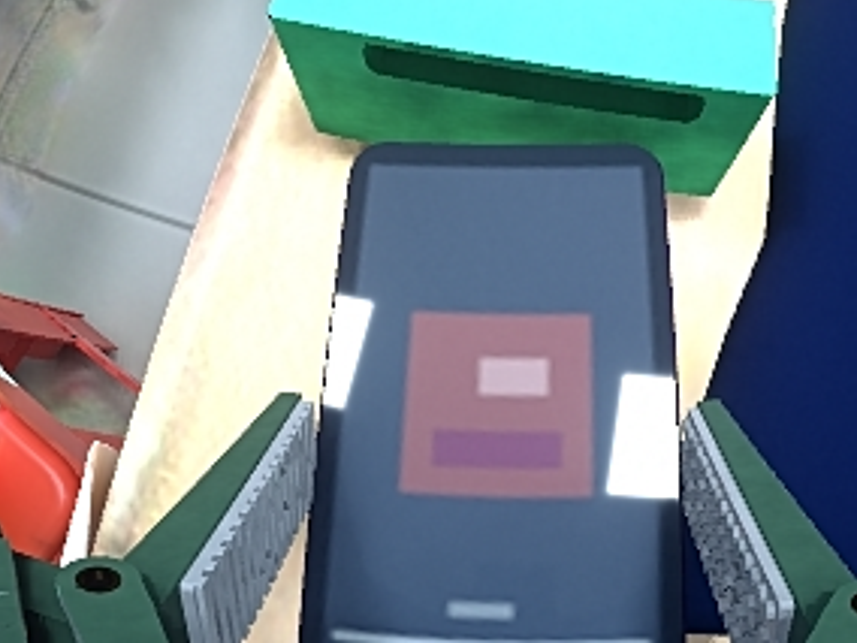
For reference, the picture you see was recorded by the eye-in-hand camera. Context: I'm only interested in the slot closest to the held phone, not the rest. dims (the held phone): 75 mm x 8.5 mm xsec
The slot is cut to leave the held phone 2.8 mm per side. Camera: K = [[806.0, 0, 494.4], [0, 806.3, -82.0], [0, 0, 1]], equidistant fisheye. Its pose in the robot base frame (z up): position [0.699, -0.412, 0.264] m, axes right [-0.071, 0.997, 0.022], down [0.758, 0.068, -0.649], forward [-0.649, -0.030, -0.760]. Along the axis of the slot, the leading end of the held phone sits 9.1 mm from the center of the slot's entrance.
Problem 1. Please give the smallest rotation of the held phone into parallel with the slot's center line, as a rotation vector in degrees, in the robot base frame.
[0, 3, -9]
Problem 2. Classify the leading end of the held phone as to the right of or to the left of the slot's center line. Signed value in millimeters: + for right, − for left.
-3
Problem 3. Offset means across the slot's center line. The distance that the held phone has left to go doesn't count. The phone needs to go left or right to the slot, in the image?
Right
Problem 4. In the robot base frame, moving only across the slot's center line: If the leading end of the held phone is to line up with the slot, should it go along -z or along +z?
+z
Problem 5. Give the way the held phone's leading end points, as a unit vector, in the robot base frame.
[-1.00, -0.04, -0.06]
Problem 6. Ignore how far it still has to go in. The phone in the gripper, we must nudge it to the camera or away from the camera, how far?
To the camera, 16 mm.
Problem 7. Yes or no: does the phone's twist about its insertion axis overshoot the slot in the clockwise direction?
No
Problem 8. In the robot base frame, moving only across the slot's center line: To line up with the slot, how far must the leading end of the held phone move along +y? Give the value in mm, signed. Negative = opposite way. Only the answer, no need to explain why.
4
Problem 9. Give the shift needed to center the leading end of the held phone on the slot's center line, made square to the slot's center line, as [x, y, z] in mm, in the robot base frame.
[0.4, 3.7, 16.3]
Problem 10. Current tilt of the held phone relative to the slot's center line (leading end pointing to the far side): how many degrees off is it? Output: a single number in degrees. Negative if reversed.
4
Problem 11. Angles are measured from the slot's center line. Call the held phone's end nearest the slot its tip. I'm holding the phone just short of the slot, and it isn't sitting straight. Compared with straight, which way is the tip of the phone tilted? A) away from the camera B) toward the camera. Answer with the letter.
A
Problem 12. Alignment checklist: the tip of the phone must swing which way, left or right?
right
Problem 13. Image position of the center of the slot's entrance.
[531, 86]
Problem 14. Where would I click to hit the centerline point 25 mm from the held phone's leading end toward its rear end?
[503, 242]
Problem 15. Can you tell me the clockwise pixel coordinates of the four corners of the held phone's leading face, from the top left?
[368, 136], [645, 138], [641, 153], [373, 151]
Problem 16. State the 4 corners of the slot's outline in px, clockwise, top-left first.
[360, 42], [709, 96], [696, 124], [367, 72]
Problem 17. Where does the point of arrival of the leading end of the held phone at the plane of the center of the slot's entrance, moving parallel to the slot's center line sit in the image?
[512, 114]
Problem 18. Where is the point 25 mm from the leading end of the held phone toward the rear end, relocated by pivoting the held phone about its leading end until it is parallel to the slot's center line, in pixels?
[486, 242]
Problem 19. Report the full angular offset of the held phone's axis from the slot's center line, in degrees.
9
